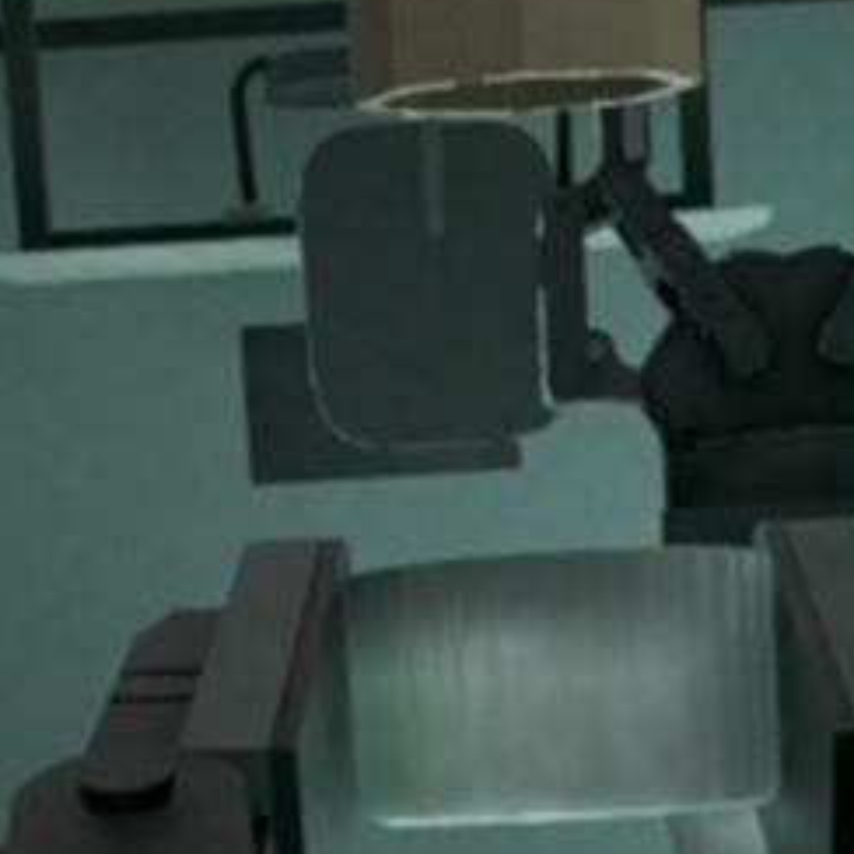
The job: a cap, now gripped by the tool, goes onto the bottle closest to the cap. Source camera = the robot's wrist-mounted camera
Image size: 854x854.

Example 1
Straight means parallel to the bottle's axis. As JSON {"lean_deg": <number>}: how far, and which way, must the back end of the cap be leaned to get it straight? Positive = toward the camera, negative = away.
{"lean_deg": -10}
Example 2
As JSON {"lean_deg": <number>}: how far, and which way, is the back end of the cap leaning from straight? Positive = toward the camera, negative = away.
{"lean_deg": 10}
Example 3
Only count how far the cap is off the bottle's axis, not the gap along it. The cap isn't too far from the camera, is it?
No, it isn't.
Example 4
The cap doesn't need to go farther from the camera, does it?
Yes, it does.
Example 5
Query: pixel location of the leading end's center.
(557, 568)
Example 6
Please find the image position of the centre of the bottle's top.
(527, 95)
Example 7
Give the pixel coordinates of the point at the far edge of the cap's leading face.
(558, 583)
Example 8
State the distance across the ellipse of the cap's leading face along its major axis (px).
429
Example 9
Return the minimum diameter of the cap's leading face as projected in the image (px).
34
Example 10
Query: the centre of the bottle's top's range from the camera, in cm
15.8 cm
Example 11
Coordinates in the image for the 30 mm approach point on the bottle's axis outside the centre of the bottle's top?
(552, 537)
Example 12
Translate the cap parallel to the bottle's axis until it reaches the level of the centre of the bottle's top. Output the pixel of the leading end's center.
(530, 86)
